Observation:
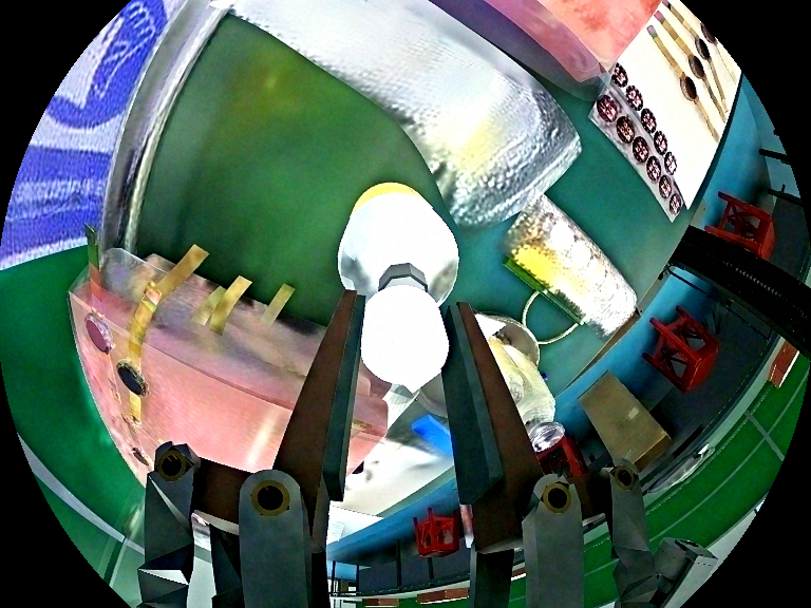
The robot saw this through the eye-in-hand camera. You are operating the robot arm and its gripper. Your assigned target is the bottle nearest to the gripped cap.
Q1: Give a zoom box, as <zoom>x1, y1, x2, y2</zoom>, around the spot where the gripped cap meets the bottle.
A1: <zoom>340, 230, 480, 370</zoom>
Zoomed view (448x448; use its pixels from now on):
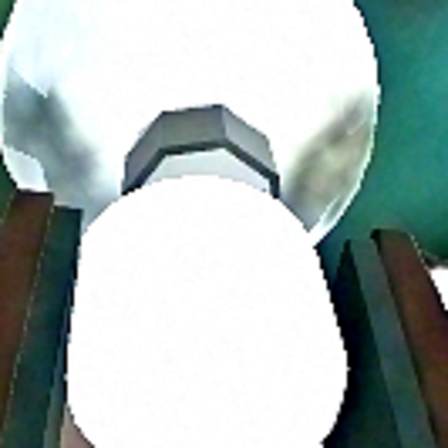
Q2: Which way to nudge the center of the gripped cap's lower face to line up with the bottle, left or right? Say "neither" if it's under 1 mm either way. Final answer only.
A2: Right
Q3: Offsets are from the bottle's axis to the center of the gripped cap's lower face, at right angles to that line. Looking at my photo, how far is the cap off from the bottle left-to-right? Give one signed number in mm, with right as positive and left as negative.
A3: -1 mm
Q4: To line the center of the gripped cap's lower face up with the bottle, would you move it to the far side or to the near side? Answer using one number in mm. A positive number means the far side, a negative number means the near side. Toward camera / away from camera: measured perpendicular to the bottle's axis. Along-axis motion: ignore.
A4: +3
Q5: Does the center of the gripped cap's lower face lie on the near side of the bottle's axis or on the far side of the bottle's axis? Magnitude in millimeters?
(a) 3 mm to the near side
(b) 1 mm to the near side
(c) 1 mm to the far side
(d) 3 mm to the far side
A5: a
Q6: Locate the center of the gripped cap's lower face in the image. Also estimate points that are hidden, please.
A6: (196, 286)
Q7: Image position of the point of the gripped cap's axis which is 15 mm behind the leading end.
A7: (199, 373)
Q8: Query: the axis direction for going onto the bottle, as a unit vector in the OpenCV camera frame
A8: [-0.04, -0.45, 0.89]
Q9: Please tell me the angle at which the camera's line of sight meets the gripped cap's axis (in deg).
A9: 35.6 deg
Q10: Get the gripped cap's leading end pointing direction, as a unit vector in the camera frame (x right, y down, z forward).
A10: [-0.04, -0.54, 0.84]
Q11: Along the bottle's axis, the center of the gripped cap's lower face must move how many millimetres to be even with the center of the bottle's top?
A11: 25 mm
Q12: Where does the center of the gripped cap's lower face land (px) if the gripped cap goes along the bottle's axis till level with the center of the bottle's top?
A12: (190, 195)
